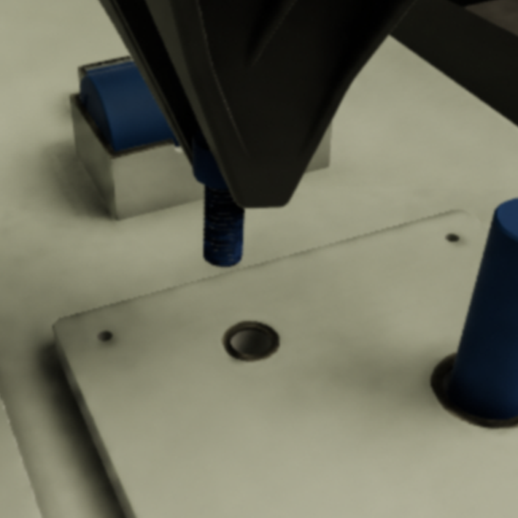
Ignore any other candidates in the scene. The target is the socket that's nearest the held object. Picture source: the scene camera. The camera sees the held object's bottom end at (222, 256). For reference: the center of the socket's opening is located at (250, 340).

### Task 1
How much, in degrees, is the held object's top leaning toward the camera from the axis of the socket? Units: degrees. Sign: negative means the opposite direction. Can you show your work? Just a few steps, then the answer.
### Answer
If it were straight, the held object would be seen about 53° from end-on
It's seen about 54° from end-on
Its top leans 54 - 53 = 1° away from the camera, so its lower end points toward the camera
=> -1
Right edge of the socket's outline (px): (271, 341)
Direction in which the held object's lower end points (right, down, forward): [0.03, 0.79, 0.61]
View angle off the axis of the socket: 47°
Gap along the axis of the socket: 23.2 mm
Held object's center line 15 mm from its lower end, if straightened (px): (222, 195)
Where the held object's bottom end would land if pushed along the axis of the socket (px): (223, 340)
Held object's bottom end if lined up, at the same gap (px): (252, 257)
